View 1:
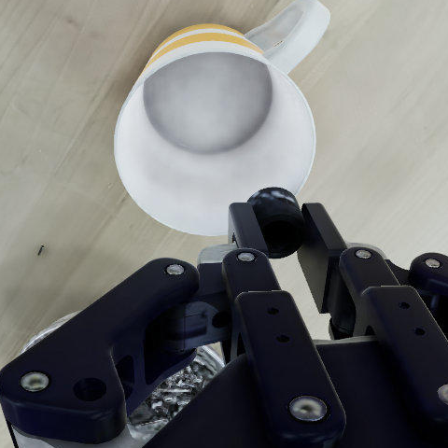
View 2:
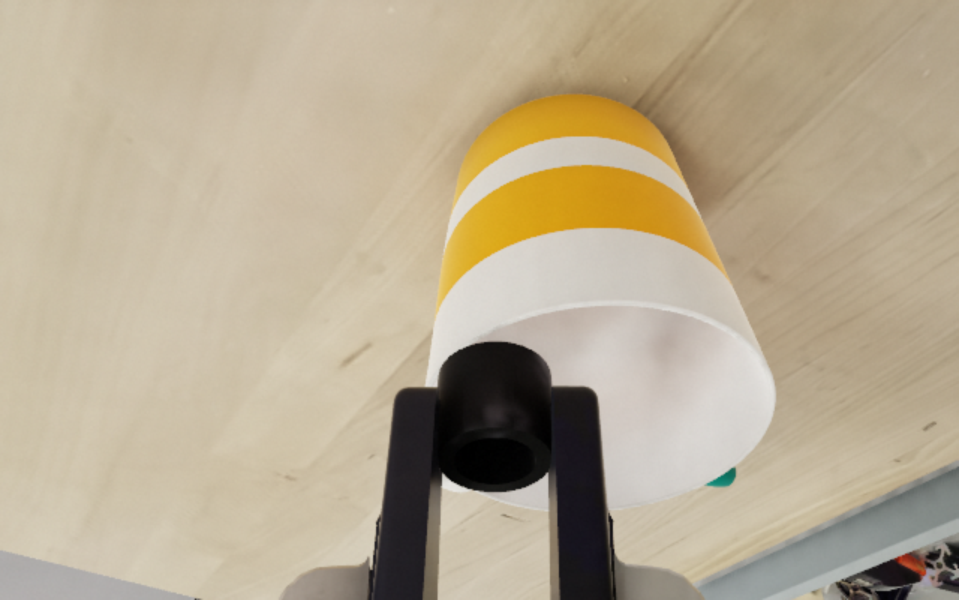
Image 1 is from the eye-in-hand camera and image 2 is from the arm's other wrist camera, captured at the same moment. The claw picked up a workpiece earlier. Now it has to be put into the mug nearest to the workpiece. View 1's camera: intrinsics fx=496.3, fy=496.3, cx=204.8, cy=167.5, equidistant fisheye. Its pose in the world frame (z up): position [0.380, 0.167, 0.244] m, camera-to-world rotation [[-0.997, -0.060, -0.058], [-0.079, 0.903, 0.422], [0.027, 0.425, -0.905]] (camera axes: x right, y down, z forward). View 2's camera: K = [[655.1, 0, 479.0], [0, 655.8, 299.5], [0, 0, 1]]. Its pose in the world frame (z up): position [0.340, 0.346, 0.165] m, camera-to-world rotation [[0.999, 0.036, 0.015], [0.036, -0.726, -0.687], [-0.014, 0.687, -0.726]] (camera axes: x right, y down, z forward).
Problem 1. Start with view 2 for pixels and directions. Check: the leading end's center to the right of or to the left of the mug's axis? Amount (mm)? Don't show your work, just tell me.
18 mm left
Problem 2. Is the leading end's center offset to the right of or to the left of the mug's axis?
Left
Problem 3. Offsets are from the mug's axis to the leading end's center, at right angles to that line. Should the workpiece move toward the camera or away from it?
away
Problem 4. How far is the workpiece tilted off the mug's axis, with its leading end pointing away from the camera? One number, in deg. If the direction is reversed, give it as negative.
0.9
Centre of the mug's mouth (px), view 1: [215, 149]
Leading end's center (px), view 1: [271, 211]
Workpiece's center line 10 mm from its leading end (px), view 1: [275, 226]
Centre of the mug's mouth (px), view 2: [593, 425]
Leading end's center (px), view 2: [494, 380]
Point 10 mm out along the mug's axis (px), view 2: [599, 467]
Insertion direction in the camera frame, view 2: [0.01, -0.69, 0.73]
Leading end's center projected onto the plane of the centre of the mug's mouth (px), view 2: [494, 356]
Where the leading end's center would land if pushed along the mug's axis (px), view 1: [268, 203]
